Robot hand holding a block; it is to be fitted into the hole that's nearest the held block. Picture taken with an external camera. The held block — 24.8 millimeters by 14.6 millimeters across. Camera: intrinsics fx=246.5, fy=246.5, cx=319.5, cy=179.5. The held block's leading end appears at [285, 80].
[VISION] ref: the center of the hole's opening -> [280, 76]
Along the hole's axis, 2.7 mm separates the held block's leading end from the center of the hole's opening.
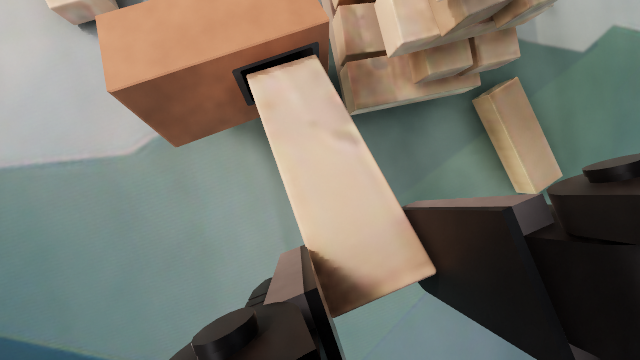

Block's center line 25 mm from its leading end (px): [308, 133]
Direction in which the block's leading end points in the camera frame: [-0.36, -0.84, 0.42]
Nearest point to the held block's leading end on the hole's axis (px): [283, 81]
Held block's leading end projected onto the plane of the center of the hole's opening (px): [282, 75]
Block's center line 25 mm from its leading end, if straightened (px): [311, 136]

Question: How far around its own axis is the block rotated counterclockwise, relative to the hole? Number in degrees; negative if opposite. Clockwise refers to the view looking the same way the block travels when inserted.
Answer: -0.7

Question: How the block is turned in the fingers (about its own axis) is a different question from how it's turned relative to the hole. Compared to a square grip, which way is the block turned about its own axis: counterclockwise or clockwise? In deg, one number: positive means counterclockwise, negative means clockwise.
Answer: 1.1

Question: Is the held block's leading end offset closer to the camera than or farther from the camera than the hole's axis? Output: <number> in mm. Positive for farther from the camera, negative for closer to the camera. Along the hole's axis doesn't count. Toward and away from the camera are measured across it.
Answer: -0.1

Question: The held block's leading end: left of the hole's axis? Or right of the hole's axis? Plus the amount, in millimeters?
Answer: 0.7 mm right

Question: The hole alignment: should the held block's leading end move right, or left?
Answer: Left

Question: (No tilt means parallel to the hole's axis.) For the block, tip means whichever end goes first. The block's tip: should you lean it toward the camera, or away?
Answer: toward

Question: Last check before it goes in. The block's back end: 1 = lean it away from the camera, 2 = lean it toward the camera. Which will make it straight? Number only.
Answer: 1

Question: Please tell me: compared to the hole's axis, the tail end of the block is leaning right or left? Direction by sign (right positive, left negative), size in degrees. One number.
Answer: -1.2
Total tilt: 6.1°
